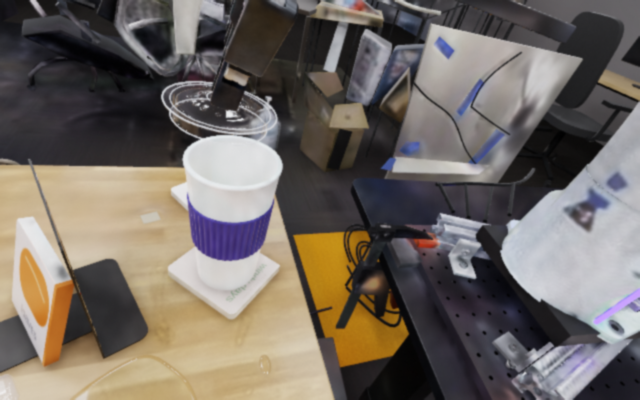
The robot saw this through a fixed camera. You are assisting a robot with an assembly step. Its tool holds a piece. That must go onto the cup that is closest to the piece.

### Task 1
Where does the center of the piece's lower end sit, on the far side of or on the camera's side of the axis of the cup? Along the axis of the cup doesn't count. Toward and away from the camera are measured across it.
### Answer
far side
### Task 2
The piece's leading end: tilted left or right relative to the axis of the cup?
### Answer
left
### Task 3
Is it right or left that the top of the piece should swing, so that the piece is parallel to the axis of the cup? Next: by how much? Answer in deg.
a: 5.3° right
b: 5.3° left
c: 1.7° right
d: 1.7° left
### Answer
b
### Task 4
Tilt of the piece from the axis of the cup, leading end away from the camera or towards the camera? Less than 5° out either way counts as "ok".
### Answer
ok
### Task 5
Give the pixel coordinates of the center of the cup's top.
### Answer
[234, 158]
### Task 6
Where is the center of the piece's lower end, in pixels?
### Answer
[220, 120]
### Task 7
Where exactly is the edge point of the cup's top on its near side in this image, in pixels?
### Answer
[234, 188]
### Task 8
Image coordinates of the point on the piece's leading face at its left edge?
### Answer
[169, 110]
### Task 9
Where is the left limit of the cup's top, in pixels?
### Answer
[182, 154]
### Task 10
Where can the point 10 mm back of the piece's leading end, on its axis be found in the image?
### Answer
[222, 110]
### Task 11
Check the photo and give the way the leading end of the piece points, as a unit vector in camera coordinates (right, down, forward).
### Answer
[-0.30, 0.77, 0.57]
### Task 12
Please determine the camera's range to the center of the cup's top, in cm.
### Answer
31.7 cm
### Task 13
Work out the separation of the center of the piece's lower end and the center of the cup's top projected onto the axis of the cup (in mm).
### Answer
33.1 mm
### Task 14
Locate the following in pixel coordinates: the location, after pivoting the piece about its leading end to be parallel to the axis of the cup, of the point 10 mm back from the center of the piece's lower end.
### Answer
[221, 110]
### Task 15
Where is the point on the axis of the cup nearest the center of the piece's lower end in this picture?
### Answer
[237, 127]
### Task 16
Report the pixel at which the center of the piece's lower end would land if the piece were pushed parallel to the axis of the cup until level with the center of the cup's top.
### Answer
[219, 152]
